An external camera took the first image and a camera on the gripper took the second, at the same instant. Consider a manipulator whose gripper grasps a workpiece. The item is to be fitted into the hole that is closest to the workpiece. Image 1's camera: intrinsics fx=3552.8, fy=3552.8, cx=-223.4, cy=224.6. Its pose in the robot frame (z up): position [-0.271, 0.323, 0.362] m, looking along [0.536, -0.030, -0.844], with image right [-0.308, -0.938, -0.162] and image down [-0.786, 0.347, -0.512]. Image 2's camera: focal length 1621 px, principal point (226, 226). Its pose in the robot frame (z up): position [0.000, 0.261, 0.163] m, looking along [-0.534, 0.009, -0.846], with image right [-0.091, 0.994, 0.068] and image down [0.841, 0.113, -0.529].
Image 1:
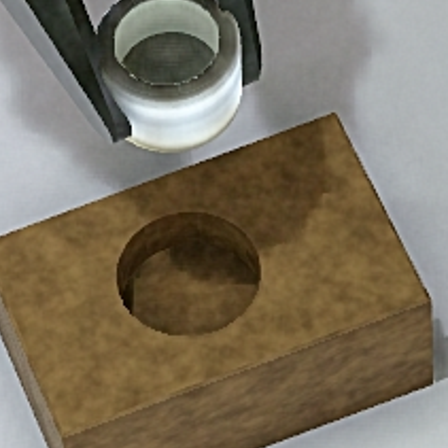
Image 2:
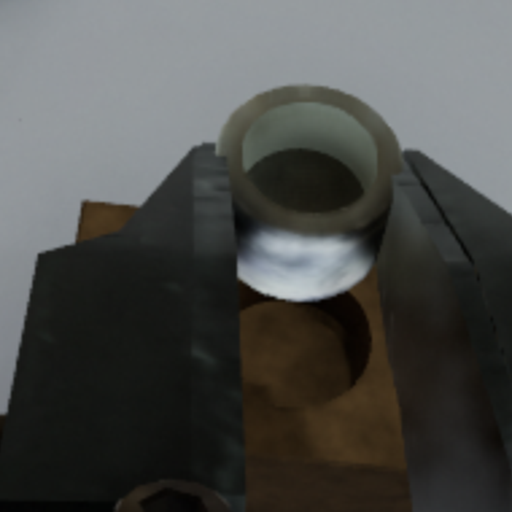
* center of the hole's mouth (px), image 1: (188, 273)
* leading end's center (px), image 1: (172, 101)
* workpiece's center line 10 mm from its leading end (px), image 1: (167, 49)
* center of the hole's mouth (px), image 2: (292, 335)
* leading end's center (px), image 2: (296, 235)
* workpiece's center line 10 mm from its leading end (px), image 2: (308, 168)
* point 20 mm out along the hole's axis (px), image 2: (315, 230)
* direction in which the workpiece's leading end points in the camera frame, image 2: [-0.06, 0.54, 0.84]
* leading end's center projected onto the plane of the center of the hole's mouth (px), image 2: (267, 378)
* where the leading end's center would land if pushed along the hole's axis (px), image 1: (189, 231)
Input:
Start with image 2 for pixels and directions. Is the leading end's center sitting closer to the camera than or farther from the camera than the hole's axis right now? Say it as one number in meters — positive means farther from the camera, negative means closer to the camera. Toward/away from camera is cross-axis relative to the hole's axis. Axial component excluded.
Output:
-0.0053
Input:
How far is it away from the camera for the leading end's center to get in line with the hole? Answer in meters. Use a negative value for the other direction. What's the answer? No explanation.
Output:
0.0053
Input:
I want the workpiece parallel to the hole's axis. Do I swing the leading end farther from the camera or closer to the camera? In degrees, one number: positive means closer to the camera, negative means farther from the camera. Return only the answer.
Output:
-1
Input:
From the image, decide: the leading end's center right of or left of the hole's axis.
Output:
left
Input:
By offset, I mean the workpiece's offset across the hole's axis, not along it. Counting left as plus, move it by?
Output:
-1.5 mm
